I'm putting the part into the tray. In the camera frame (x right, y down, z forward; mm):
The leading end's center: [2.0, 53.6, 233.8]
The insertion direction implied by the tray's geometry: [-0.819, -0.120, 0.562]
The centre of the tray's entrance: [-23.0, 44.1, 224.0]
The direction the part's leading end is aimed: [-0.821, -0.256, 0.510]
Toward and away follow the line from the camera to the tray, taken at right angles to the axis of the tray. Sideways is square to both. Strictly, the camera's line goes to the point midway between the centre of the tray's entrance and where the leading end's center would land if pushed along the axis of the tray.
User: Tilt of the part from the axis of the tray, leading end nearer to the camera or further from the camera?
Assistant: Nearer
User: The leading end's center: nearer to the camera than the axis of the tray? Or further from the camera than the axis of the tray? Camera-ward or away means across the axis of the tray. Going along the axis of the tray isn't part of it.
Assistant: Further
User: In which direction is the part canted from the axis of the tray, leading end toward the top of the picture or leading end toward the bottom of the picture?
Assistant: Up
